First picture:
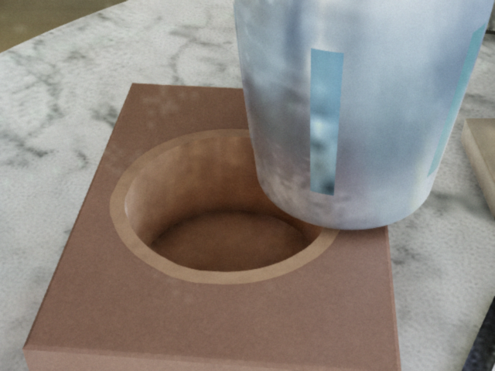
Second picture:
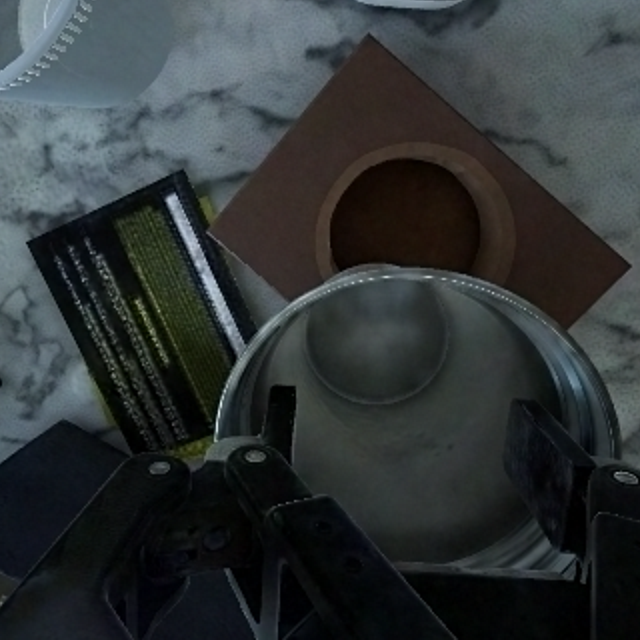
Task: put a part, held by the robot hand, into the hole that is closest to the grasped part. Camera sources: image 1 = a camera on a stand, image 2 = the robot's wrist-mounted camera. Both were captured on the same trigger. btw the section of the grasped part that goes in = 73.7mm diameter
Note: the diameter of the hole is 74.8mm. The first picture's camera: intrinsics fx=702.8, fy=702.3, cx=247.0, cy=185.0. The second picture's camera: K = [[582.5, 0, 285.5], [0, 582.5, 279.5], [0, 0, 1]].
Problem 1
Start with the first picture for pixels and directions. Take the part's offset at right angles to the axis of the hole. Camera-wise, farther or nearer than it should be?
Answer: Farther

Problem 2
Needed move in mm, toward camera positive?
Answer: 14.3 mm
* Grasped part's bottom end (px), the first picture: [341, 176]
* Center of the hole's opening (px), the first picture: [228, 196]
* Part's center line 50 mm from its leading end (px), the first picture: [353, 56]
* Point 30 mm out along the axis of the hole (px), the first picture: [226, 128]
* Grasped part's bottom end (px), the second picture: [376, 333]
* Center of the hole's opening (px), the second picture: [413, 242]
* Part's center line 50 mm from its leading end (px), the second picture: [386, 370]
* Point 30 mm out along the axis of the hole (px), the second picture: [423, 250]
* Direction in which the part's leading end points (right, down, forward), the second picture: [0.08, -0.18, 0.98]
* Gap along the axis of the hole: 0.06 cm
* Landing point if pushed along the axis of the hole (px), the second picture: [376, 333]
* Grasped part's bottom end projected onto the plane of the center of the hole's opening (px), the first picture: [341, 177]

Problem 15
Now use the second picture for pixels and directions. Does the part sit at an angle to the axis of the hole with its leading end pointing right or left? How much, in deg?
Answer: Left, 1°

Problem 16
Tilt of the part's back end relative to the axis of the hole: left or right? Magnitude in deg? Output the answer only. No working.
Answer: Right, 1°
